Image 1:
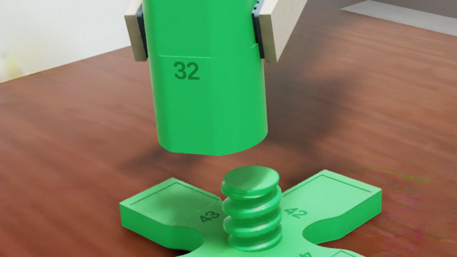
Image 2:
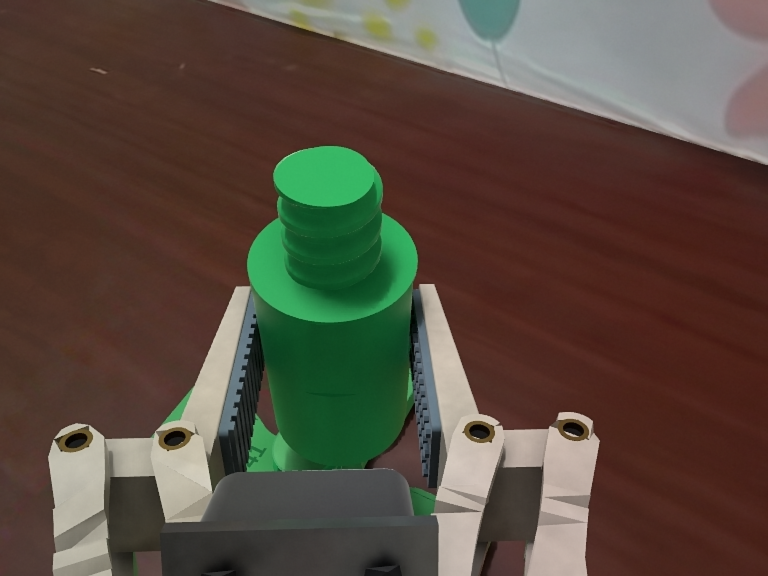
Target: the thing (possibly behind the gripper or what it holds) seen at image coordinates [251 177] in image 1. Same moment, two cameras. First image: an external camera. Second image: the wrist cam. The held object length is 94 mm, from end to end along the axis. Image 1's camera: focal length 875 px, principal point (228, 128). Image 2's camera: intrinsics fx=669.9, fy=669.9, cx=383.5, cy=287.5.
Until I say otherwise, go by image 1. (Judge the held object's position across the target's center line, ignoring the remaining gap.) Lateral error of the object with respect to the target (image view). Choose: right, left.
Left
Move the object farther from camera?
No
